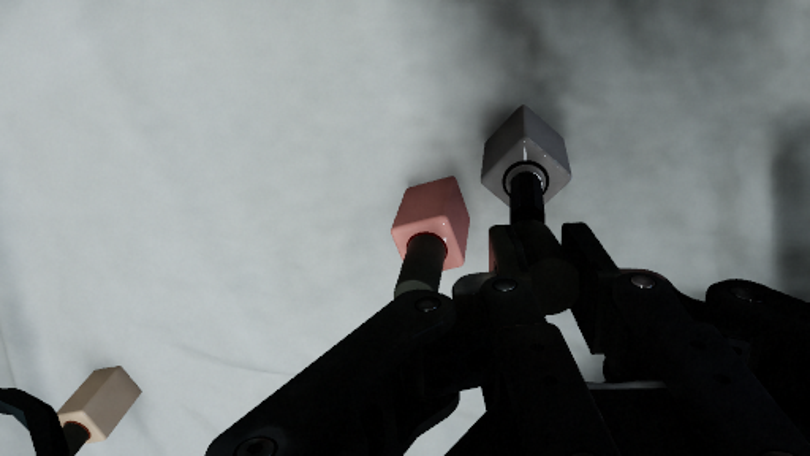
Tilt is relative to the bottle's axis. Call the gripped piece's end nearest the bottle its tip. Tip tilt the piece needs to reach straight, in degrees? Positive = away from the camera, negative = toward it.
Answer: -11°
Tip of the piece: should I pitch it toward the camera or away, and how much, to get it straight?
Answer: Toward, 11°
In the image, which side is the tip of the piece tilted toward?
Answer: Left
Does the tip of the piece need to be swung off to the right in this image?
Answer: Yes.
